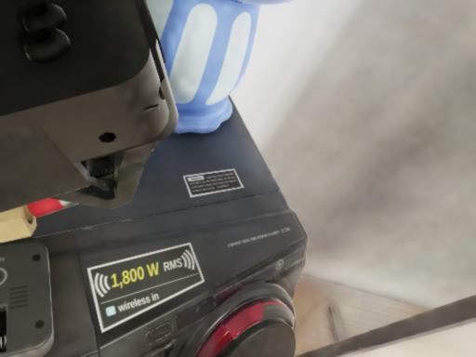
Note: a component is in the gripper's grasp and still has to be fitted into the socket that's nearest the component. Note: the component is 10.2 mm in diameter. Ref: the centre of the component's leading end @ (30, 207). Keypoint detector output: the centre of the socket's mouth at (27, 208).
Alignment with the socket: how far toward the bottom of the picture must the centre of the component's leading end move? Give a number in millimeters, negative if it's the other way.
0.3
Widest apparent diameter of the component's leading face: 24 px
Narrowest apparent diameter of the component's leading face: 12 px
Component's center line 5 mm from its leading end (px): (42, 203)
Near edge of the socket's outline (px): (22, 209)
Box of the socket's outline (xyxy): [21, 192, 33, 224]
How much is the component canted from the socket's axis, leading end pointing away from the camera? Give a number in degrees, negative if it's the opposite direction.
12
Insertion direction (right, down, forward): [-0.93, 0.20, -0.31]
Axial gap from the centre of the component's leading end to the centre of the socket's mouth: 0.8 mm
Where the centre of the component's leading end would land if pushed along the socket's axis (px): (27, 207)
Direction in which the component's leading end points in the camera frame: [-0.94, 0.32, -0.11]
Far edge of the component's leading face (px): (35, 205)
